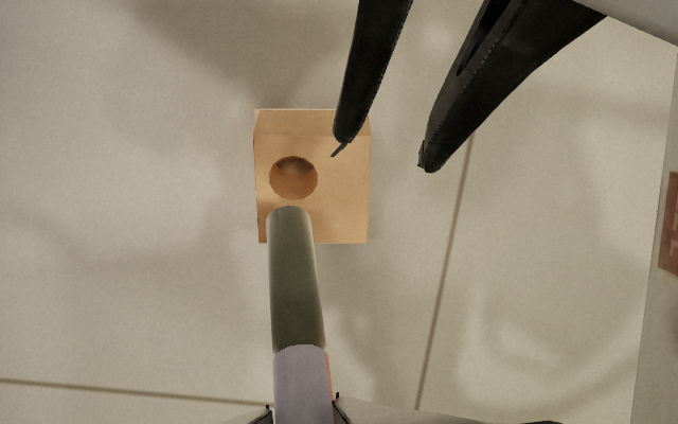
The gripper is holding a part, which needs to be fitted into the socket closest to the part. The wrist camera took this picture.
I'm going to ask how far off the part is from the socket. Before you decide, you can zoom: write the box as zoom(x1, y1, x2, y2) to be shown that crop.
zoom(140, 90, 430, 380)
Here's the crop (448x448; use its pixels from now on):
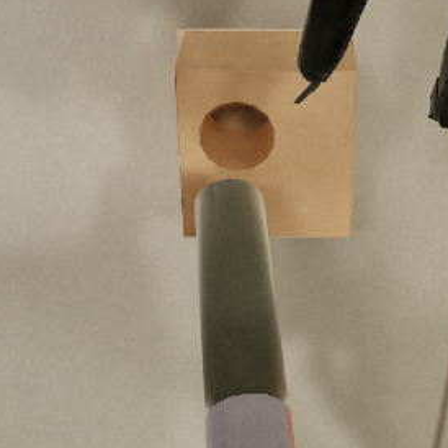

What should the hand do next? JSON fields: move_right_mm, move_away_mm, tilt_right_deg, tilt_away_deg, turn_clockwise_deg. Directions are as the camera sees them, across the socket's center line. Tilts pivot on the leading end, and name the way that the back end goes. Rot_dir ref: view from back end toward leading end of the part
{"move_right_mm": 0.3, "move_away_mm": 0.4, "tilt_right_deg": -8, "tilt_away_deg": -14, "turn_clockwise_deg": 0}
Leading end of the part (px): (228, 201)
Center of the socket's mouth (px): (236, 136)
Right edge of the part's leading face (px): (263, 202)
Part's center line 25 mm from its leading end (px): (236, 291)
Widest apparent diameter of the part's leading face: 69 px
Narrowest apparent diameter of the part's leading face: 51 px
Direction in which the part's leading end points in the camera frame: [-0.12, -0.67, 0.73]
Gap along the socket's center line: 3.23 cm
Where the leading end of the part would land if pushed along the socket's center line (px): (236, 135)
